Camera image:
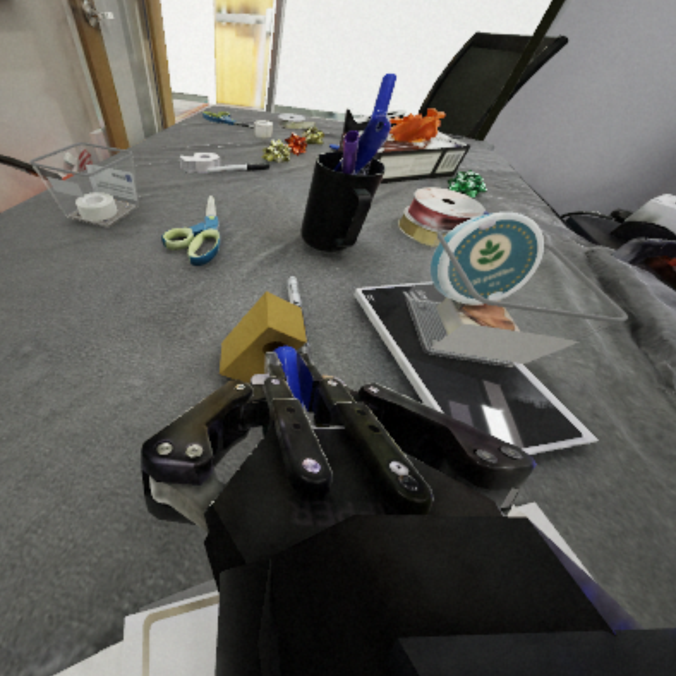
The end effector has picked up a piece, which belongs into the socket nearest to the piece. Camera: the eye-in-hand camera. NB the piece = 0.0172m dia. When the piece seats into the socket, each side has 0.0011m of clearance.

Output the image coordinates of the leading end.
[284, 352]

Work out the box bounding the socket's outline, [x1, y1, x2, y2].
[261, 341, 287, 356]

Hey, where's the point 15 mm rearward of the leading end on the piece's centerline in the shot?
[286, 370]

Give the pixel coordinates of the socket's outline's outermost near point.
[274, 341]

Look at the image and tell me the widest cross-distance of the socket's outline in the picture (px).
26

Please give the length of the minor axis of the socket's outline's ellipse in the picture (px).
15

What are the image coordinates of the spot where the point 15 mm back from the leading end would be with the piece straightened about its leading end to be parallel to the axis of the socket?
[286, 370]

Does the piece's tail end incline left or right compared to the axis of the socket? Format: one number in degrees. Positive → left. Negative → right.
-1

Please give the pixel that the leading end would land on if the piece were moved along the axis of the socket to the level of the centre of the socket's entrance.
[283, 346]

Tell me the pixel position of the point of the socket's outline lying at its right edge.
[287, 348]

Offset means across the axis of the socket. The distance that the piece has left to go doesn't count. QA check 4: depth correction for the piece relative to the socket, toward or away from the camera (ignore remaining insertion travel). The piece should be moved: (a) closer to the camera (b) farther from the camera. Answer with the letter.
b

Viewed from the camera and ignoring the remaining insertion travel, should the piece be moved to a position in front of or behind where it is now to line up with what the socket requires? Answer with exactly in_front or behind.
behind

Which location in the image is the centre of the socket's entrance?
[274, 349]

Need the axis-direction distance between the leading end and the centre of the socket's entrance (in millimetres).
6.0

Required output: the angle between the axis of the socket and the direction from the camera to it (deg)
54

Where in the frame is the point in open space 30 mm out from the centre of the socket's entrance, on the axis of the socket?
[277, 385]
